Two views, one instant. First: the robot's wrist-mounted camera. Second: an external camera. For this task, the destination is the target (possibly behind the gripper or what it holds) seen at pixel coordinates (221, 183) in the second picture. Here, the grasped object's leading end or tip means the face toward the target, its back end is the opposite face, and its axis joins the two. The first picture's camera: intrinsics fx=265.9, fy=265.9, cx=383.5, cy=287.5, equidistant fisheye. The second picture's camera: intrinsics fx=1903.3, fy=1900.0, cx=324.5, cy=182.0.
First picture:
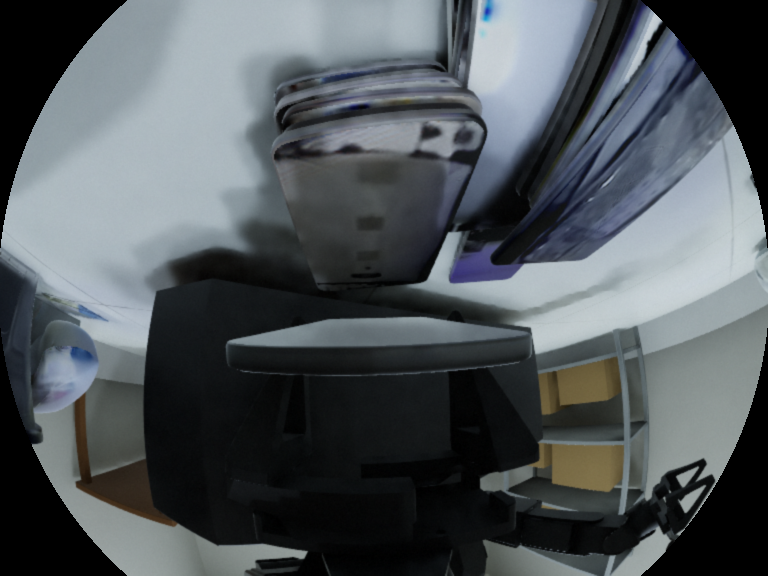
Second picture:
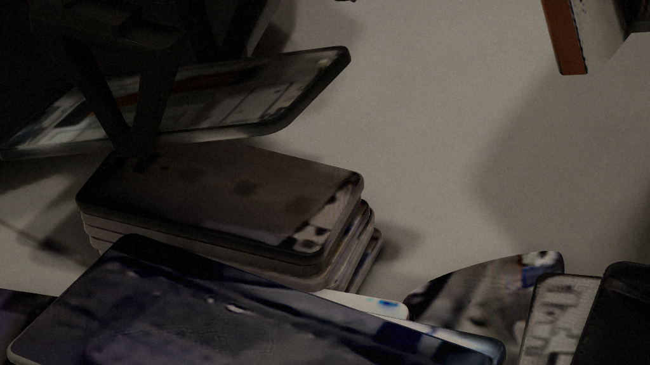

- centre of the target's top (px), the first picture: [370, 238]
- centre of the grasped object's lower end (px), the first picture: [376, 323]
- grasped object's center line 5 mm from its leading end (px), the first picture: [377, 333]
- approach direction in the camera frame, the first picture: [-0.05, -0.93, 0.37]
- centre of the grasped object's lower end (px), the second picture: [172, 109]
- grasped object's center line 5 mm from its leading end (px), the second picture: [168, 100]
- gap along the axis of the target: 36.4 mm
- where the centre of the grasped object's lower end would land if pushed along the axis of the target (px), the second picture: [181, 176]
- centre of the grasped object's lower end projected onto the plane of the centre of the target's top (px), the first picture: [374, 259]

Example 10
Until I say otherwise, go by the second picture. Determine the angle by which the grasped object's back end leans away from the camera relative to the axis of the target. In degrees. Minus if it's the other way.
10.3

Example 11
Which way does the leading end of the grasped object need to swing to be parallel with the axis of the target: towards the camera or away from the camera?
away

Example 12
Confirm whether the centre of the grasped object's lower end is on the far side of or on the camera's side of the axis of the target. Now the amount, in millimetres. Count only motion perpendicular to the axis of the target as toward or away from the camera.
far side, 10.3 mm

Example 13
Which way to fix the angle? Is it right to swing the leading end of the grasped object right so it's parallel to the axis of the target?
no

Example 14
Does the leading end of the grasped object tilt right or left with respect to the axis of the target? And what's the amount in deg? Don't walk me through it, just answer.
right, 13.7°

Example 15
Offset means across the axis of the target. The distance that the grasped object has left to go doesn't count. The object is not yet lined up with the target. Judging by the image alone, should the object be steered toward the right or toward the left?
Toward the right

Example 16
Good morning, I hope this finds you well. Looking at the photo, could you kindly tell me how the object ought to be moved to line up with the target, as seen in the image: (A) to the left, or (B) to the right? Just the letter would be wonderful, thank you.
B

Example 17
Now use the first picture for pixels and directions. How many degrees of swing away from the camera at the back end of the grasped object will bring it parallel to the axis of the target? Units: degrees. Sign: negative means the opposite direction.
-17.1

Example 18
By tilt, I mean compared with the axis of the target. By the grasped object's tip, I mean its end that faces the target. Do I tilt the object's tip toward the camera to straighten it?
No.
